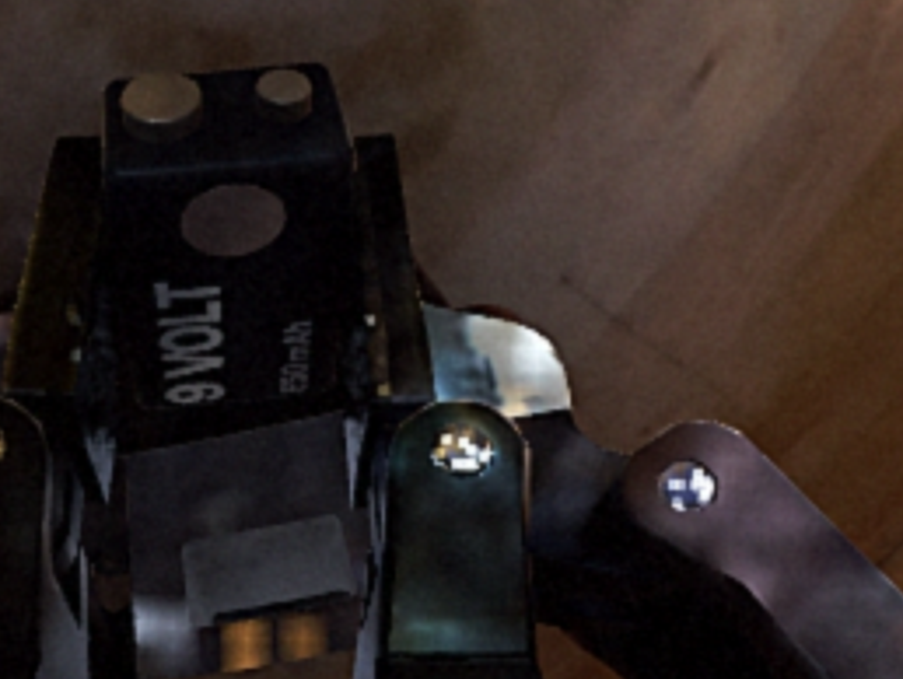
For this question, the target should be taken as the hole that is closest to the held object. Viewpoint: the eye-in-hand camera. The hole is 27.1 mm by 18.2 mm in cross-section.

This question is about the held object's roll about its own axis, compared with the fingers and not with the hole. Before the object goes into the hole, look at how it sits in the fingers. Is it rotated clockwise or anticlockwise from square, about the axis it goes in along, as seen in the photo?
It's rotated anticlockwise from square.

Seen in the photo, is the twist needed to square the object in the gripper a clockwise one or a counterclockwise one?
It's a clockwise twist.

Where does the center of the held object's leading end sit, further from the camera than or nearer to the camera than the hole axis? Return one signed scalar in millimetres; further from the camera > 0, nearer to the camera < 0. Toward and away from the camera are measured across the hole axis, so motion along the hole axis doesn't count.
6

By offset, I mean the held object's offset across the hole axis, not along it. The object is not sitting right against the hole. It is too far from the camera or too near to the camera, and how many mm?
Too far from the camera, by 6 mm.

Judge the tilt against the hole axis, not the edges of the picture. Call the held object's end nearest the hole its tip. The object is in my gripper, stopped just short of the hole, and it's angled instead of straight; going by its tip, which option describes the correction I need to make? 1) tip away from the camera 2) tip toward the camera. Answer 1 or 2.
2

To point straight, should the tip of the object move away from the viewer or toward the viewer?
toward

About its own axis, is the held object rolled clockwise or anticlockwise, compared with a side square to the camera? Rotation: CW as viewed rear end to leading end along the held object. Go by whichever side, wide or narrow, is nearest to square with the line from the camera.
Anticlockwise

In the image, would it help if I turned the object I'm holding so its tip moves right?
Yes

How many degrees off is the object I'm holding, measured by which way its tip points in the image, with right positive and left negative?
-6°

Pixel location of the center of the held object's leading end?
(230, 356)

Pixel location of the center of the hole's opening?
(266, 570)

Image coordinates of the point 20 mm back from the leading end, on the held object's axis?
(227, 264)

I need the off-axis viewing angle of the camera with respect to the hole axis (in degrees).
31

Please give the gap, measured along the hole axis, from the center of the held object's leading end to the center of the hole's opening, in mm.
49

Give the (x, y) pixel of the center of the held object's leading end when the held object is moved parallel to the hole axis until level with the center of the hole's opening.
(276, 538)

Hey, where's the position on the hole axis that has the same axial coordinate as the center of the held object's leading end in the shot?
(217, 393)

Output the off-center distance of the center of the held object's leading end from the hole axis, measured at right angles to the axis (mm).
7
